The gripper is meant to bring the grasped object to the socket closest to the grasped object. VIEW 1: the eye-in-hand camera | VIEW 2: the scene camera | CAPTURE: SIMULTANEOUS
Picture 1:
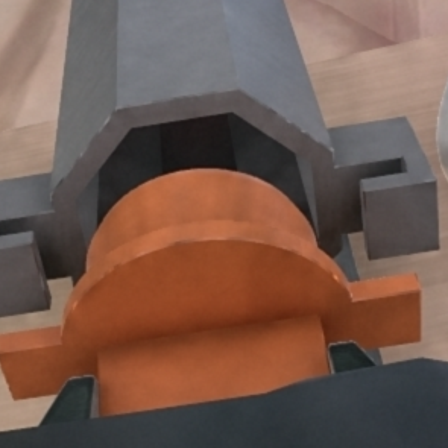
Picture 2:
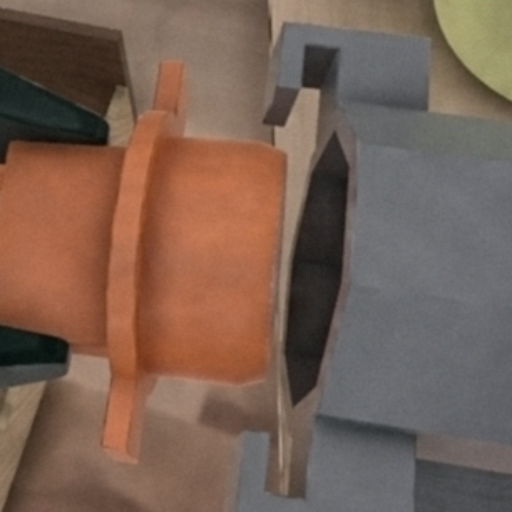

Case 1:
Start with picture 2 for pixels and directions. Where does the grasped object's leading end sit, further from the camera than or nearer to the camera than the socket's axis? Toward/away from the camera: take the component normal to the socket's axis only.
further
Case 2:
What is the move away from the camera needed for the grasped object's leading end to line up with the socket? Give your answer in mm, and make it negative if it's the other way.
-1.9
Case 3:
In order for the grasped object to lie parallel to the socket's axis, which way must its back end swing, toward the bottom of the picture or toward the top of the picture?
up
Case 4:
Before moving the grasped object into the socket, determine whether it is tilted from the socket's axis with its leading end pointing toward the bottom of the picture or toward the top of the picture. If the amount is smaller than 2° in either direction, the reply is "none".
up
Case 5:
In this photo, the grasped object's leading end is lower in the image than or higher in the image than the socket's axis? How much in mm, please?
0.2 mm lower
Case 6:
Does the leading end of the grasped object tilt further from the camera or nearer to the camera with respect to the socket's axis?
nearer
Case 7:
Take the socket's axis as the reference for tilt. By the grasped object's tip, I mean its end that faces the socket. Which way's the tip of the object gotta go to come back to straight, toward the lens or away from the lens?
Away
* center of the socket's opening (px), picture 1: (199, 223)
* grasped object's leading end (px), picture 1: (200, 249)
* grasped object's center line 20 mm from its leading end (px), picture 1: (210, 338)
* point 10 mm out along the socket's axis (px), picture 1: (203, 255)
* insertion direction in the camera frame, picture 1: [-0.06, -0.54, 0.84]
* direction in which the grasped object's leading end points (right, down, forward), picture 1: [-0.07, -0.68, 0.73]
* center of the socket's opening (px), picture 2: (313, 269)
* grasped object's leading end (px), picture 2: (277, 266)
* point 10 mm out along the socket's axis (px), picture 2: (247, 260)
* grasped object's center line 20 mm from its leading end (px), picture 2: (149, 254)
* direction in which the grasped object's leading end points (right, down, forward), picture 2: [0.95, 0.08, -0.30]
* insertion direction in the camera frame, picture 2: [0.98, 0.14, -0.13]
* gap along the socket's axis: 5.2 mm
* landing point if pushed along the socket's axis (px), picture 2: (311, 271)
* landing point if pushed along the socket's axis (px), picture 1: (199, 233)
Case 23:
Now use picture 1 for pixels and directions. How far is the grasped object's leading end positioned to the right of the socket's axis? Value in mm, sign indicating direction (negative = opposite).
-0.3
